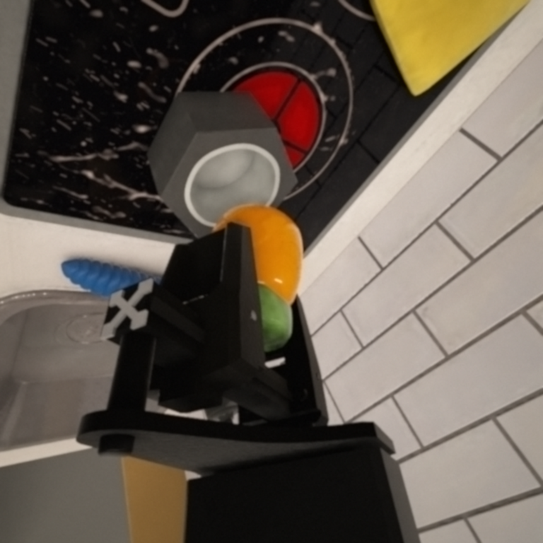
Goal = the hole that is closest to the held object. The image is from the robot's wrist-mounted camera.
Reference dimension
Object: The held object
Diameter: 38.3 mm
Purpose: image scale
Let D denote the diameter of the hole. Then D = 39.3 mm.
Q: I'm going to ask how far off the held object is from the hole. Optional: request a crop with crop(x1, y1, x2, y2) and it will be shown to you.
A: crop(140, 110, 330, 300)
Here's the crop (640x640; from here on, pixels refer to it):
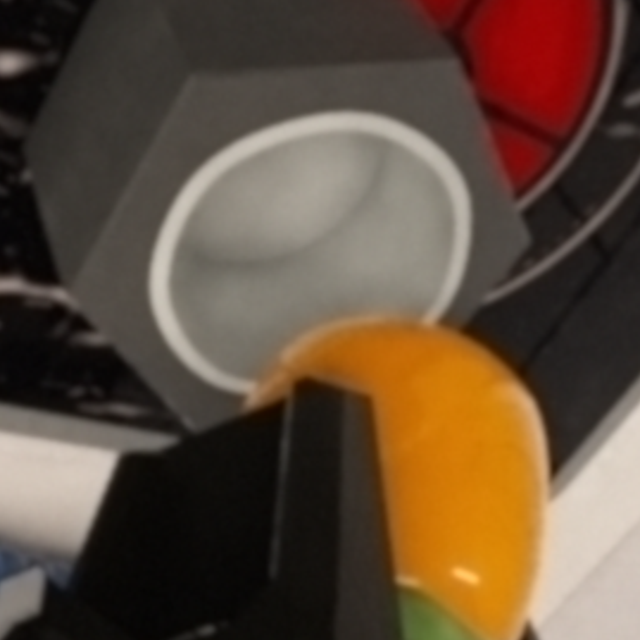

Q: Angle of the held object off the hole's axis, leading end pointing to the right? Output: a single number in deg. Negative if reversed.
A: +28

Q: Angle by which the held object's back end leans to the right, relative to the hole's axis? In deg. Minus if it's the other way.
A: -28

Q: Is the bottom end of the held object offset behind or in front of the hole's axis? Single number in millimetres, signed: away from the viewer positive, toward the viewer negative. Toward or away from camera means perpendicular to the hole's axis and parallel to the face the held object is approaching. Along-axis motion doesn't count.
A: +3.8
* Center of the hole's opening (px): x=316, y=269
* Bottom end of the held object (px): x=400, y=395
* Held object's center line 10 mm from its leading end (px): x=389, y=462
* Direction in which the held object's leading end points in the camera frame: [0.11, -0.85, 0.52]
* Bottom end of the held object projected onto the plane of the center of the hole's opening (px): x=341, y=281
